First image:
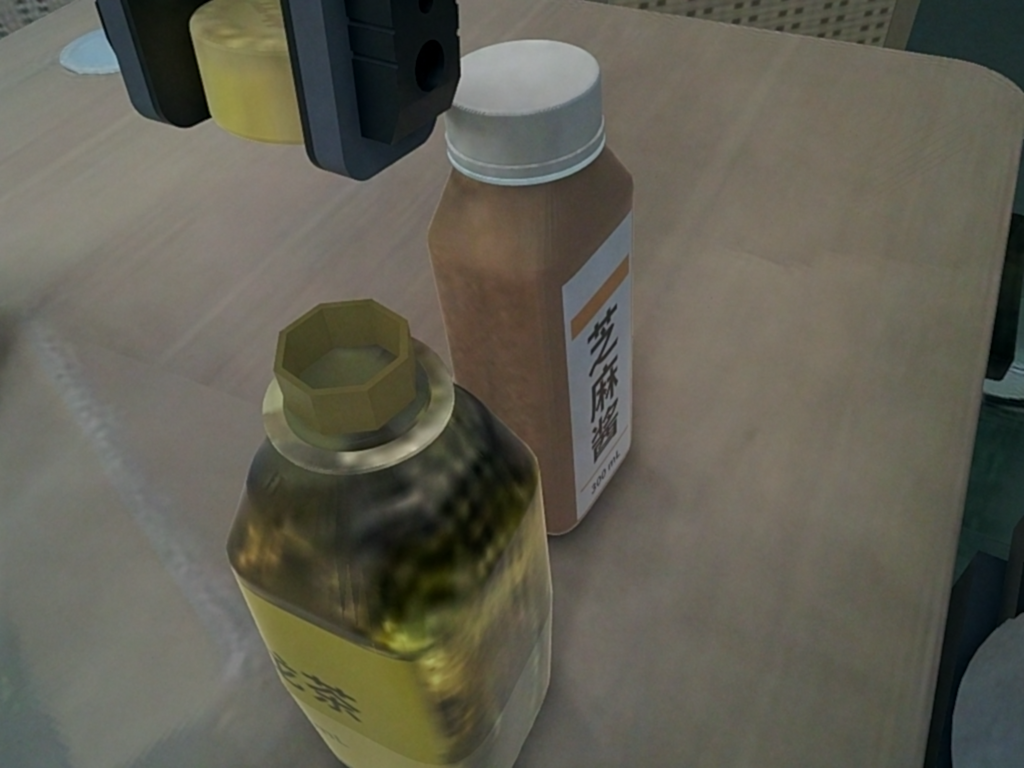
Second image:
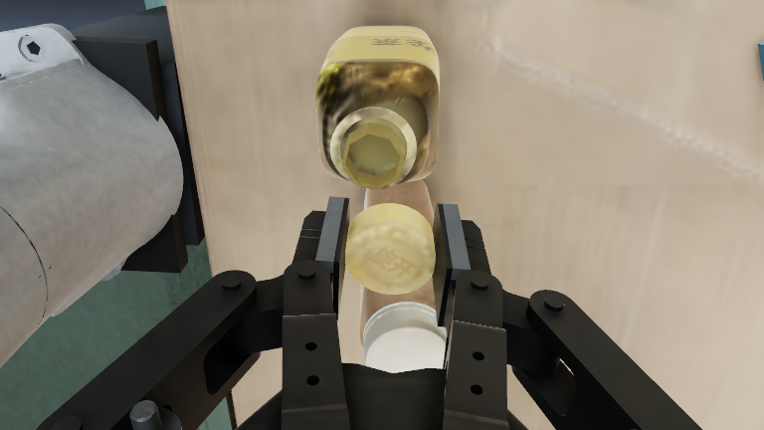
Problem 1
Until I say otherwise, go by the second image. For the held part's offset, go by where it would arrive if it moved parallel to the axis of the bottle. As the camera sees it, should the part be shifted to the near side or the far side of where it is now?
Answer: the near side

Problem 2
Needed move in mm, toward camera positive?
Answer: 13.6 mm

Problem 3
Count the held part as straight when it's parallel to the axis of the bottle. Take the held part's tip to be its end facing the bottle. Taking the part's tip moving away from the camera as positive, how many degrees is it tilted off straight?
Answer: -7.9°

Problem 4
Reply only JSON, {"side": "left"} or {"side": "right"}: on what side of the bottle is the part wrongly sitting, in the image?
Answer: {"side": "right"}

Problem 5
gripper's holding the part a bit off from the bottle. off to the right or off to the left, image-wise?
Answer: to the right
